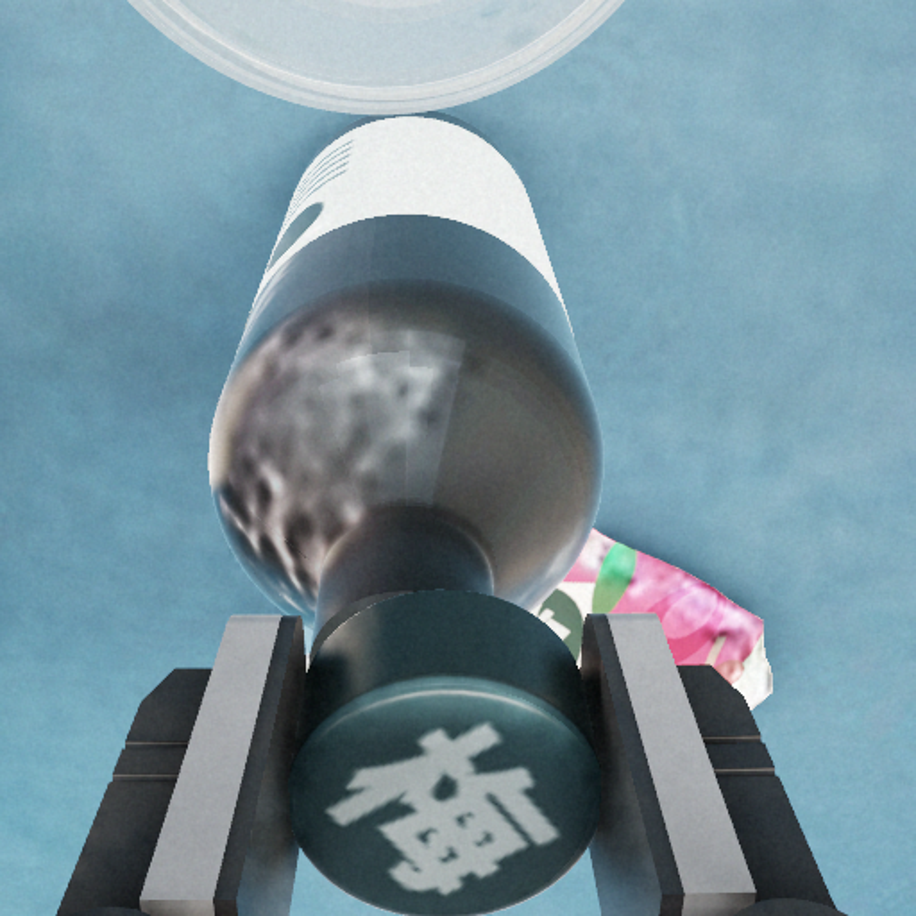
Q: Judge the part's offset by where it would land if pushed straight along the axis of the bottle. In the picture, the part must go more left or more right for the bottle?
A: More left
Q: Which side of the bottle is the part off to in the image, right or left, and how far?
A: Right, 4 mm
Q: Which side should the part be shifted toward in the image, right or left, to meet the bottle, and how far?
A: Left, 4 mm
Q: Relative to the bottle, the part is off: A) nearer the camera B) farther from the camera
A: A
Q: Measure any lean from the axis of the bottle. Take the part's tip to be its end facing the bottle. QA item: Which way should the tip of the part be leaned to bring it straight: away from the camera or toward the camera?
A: The tip should be leaned 3° toward the camera.
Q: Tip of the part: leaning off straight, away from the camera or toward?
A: Away
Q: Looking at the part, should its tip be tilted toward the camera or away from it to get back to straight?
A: toward
